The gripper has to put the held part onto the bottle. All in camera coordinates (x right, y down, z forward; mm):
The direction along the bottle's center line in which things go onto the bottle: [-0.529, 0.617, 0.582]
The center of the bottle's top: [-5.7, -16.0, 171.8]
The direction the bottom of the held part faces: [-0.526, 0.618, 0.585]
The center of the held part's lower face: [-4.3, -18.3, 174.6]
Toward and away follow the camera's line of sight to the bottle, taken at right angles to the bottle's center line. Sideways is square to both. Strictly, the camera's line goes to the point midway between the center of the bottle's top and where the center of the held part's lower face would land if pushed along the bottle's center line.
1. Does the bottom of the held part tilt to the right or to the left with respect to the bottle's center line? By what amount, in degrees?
right, 0.2°
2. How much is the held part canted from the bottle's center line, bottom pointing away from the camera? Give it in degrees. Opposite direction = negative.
0.2
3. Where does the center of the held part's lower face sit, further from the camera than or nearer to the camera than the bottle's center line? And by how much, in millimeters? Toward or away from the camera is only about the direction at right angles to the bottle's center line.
further, 3.9 mm
